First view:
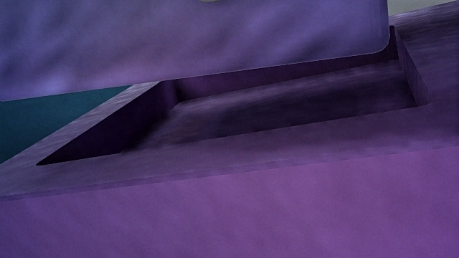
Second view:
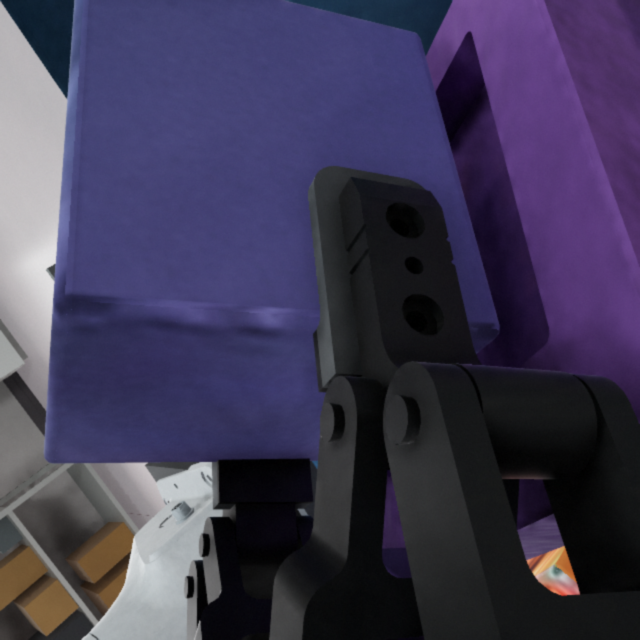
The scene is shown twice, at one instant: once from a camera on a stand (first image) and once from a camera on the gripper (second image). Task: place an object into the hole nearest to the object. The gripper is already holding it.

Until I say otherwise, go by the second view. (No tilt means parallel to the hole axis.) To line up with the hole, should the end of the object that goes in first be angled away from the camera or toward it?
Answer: toward

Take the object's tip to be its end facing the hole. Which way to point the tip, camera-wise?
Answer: Toward the camera.

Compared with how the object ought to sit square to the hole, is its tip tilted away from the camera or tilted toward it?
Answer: Away from the camera

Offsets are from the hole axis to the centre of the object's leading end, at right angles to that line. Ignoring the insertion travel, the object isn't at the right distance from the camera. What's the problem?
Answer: It's too far from the camera.

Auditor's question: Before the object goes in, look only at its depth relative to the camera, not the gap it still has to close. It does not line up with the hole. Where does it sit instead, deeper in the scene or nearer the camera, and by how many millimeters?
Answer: Deeper in the scene, 4.5 mm
